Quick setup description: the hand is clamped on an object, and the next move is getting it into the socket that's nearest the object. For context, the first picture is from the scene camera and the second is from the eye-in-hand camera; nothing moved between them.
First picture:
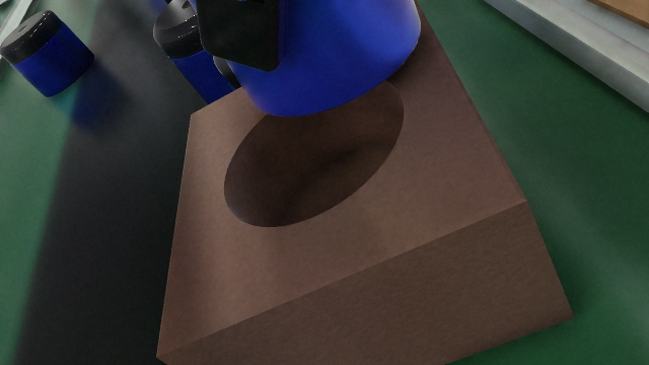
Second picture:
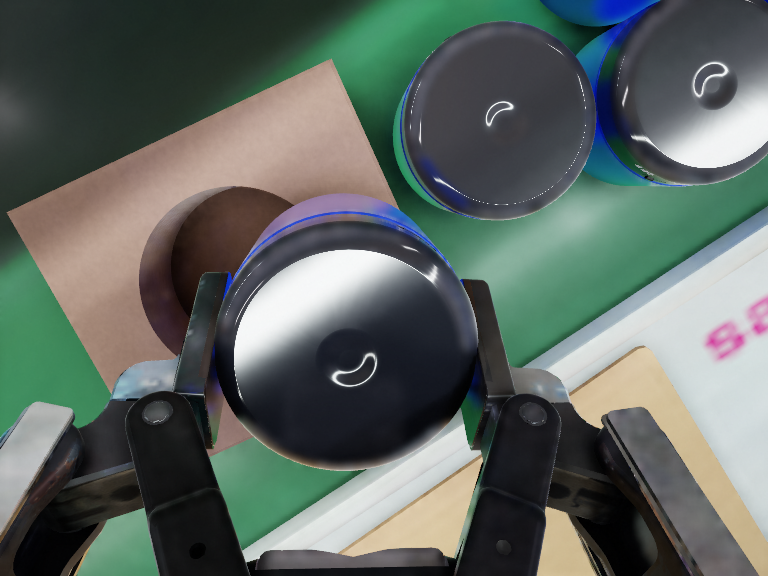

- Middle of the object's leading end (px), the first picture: (331, 55)
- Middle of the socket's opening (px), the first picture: (308, 143)
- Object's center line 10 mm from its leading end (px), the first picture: (318, 28)
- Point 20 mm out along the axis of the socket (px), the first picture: (272, 94)
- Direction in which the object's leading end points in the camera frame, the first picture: [0.38, 0.67, 0.64]
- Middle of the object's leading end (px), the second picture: (344, 292)
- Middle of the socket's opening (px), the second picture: (238, 285)
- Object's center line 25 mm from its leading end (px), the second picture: (346, 318)
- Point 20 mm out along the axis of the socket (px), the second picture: (224, 297)
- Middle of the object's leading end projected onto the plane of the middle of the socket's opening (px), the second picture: (344, 288)
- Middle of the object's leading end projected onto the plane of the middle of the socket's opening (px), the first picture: (340, 71)
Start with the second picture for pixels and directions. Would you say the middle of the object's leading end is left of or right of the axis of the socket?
Right
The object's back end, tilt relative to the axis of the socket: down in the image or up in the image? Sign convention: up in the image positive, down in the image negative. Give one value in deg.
-5
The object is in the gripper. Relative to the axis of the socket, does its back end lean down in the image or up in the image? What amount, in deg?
Down, 5°
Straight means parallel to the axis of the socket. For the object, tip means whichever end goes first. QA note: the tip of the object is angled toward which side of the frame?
Left
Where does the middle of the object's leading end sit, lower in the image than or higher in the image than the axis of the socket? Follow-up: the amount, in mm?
Lower, 1 mm
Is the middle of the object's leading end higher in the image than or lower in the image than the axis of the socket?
Lower
